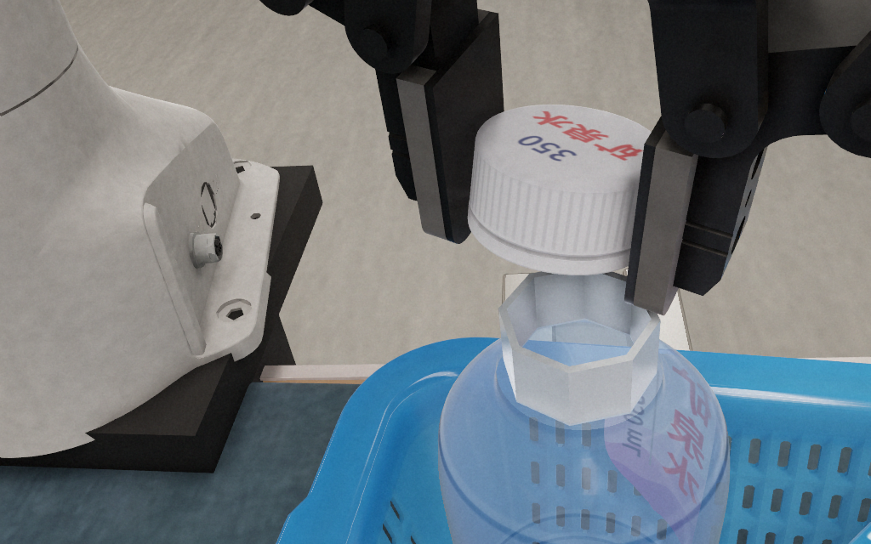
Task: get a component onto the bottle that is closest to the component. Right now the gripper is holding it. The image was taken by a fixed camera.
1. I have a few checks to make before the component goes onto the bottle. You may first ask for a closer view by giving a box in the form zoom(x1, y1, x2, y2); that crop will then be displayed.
zoom(350, 40, 760, 450)
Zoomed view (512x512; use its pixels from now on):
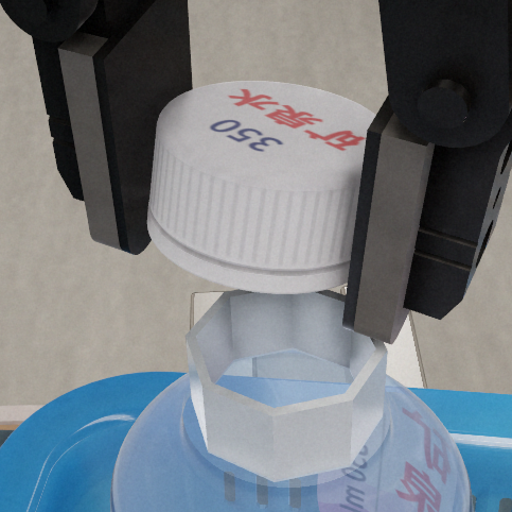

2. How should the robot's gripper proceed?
Swing the component's upper end 9° to the left and 8° toward the viewer, pivoting on its bottom. Move the component 3 mm to the right and 14 mm toward the viewer. Then push it straight on.
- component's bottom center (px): x=260, y=231
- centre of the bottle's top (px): x=283, y=342
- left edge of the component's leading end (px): x=147, y=220
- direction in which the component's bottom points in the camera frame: [-0.05, 0.83, 0.55]
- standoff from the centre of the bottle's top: 8 mm
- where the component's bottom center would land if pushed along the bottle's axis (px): x=262, y=276
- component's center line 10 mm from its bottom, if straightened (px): x=258, y=174
